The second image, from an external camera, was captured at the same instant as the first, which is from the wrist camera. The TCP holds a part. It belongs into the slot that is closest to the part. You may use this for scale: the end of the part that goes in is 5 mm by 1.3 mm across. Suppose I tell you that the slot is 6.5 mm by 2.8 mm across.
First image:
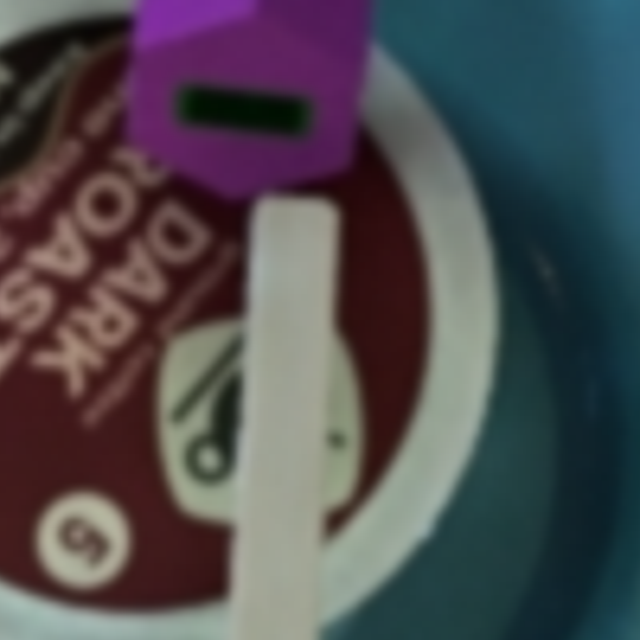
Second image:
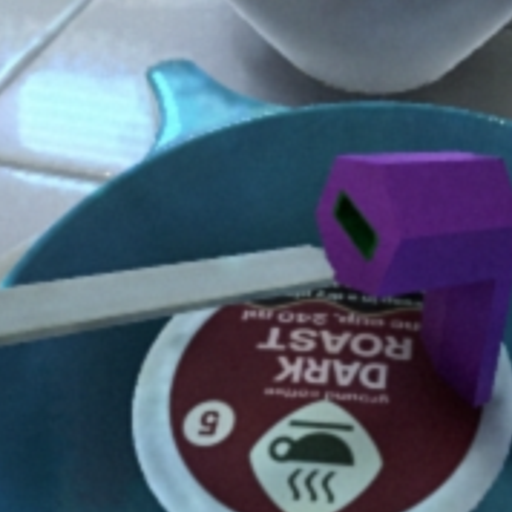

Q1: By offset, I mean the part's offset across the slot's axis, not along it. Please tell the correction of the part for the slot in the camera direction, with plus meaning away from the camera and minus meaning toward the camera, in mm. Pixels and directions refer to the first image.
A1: -1.6 mm
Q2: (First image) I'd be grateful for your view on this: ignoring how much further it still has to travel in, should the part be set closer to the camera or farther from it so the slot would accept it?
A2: closer
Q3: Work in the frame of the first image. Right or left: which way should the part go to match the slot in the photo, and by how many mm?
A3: Left, 3.4 mm
